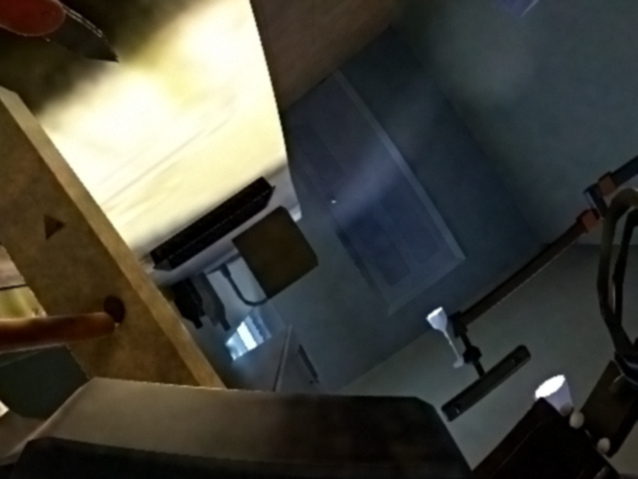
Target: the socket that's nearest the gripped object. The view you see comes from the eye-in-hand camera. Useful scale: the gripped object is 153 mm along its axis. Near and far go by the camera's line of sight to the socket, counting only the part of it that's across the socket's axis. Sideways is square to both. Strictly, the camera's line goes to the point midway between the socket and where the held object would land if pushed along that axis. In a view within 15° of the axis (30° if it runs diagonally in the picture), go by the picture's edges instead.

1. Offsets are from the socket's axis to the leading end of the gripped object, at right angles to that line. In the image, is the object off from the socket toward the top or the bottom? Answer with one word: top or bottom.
bottom

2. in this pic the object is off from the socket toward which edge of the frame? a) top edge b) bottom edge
b

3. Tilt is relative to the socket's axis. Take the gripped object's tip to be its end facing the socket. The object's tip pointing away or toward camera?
toward

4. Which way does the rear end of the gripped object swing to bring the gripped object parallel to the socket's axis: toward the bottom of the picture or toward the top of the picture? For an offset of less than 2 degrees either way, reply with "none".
Down

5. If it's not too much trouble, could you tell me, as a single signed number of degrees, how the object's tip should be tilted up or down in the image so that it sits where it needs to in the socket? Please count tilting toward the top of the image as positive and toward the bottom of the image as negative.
+6°

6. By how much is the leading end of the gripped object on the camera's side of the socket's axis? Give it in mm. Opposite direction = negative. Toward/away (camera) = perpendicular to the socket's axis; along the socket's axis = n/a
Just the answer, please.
-2

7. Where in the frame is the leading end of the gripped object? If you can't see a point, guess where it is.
(105, 325)

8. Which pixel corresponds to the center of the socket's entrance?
(109, 310)

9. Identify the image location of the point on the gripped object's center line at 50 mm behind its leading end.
(33, 334)

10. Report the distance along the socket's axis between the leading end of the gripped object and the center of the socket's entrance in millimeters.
3 mm

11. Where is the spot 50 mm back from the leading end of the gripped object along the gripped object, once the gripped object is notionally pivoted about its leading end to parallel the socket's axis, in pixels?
(48, 348)

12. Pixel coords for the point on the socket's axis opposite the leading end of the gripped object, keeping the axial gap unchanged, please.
(106, 311)

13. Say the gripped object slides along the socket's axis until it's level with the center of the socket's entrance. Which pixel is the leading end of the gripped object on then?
(108, 324)
